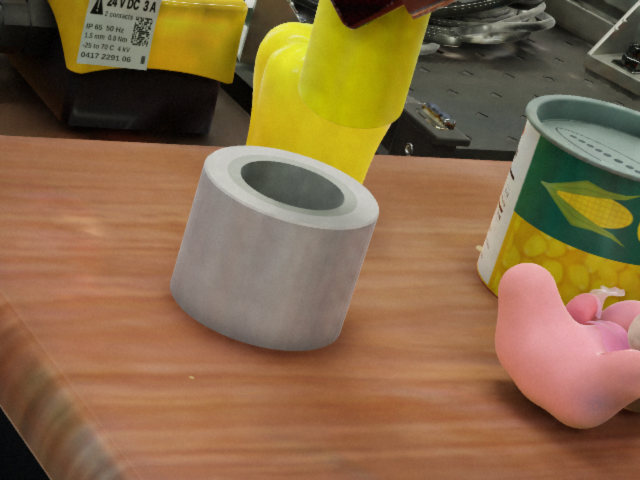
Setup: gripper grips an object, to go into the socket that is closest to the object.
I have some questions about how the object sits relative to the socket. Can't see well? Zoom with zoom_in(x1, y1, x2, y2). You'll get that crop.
zoom_in(70, 0, 430, 360)
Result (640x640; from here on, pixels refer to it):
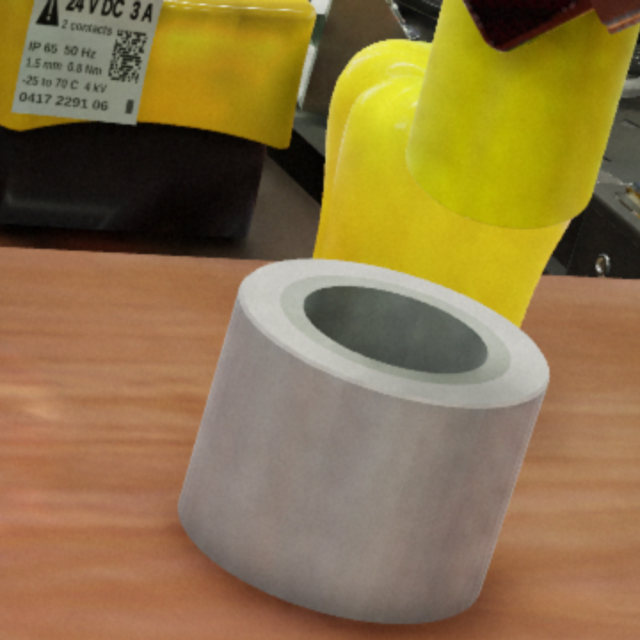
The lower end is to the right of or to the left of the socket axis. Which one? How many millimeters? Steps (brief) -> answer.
Lower end at (498, 172), socket at (396, 328)
Gap along the axis ≈ 32.5 mm
Pushed straight in, it lands at (440, 360)
Its miss has a component of 51.5 px right
Scale that way ≈ 6.34 px/mm
Offset = 51.5 / 6.34 = 8.1 mm
=> Right, 8.1 mm
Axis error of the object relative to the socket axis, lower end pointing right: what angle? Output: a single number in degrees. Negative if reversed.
2
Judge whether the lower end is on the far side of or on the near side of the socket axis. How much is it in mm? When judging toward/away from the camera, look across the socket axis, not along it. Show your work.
Lower end at (498, 172), socket at (396, 328)
Gap along the axis ≈ 32.5 mm
Pushed straight in, it lands at (440, 360)
Its miss has a component of 16.9 px to the near side
Scale that way ≈ 2.34 px/mm
Offset = 16.9 / 2.34 = 7.2 mm
=> Near side, 7.2 mm
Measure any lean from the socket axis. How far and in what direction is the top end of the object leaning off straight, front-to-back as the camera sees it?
15° toward the camera
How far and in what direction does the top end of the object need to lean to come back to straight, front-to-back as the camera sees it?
15° away from the camera
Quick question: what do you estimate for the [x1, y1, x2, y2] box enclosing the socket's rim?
[303, 286, 488, 373]
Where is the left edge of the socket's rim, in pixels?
(303, 300)
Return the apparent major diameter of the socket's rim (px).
191 px
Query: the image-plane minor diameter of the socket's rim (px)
70 px
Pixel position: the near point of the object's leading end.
(484, 225)
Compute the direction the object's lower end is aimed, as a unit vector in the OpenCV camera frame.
[-0.20, 0.76, 0.62]
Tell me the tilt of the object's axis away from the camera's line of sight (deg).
56°
